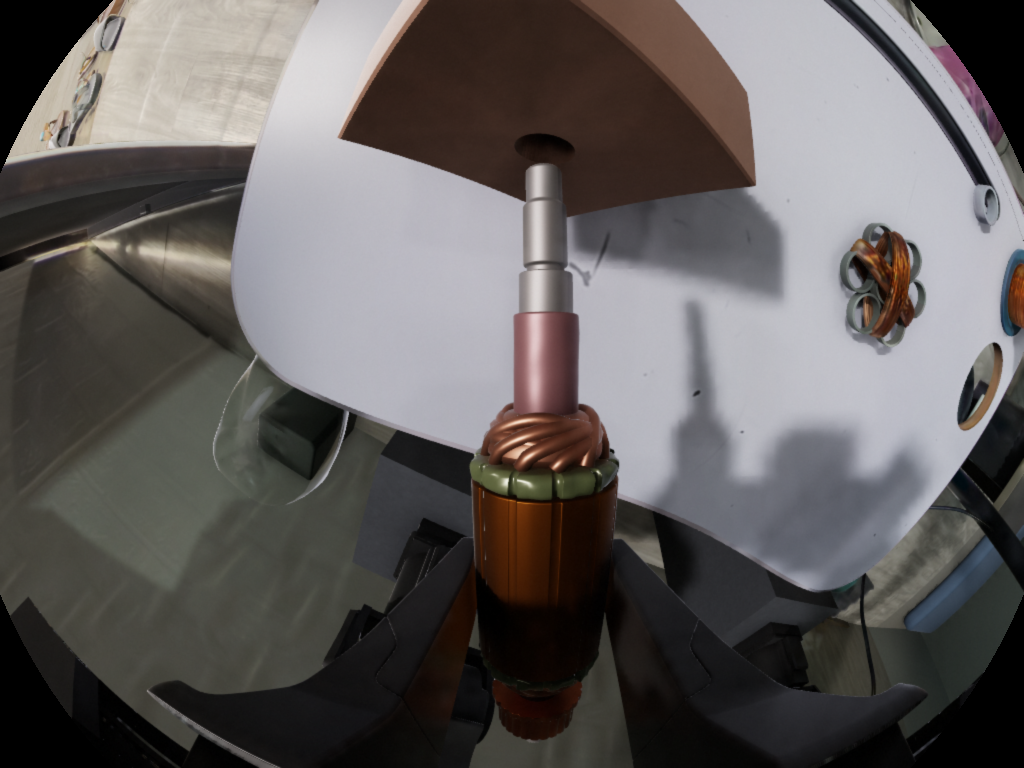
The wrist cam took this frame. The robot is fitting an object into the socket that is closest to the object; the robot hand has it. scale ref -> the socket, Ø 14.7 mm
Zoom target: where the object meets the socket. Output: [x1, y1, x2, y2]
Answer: [420, 90, 690, 360]
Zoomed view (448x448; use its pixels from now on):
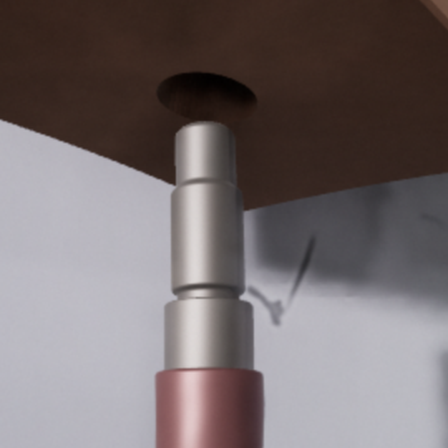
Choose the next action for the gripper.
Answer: Tilt the object's back end 9° left, pivoting on its leading end. Shift the object 4.7 mm away from the camera. Then slide it straight in.
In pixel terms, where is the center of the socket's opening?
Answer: [207, 99]
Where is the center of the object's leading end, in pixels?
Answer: [204, 131]
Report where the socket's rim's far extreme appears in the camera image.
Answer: [203, 121]
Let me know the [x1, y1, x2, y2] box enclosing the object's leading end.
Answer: [175, 118, 234, 143]
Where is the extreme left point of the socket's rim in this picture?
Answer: [156, 92]
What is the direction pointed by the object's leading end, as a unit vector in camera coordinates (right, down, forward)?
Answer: [0.00, -1.00, -0.10]
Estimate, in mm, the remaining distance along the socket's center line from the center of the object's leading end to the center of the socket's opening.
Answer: 8.1 mm
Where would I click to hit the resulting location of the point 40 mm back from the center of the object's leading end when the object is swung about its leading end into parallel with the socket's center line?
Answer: [161, 423]
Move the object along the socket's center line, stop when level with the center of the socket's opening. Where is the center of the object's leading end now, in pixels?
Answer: [211, 83]
